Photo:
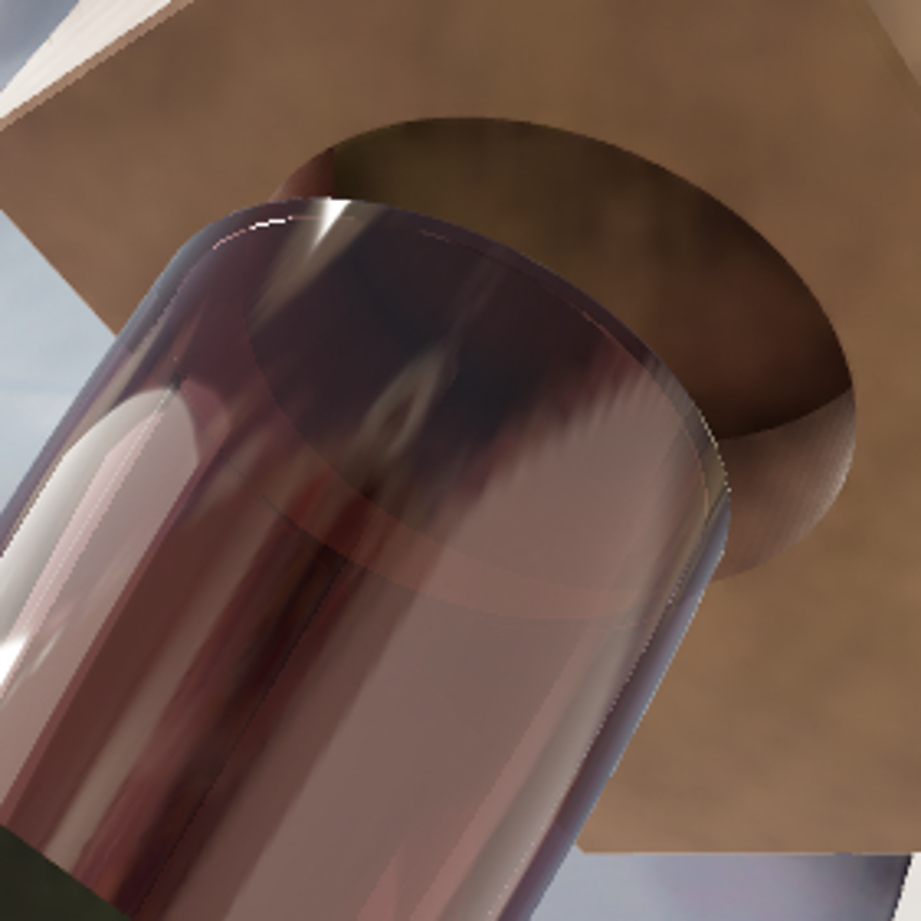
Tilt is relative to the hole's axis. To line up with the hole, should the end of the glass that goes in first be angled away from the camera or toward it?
away
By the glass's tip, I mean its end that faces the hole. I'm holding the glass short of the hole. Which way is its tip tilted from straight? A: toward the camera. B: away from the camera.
A
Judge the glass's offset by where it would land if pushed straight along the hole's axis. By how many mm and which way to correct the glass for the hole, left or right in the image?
8 mm right
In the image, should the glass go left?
No
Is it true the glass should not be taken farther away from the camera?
Yes
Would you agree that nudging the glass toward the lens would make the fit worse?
No
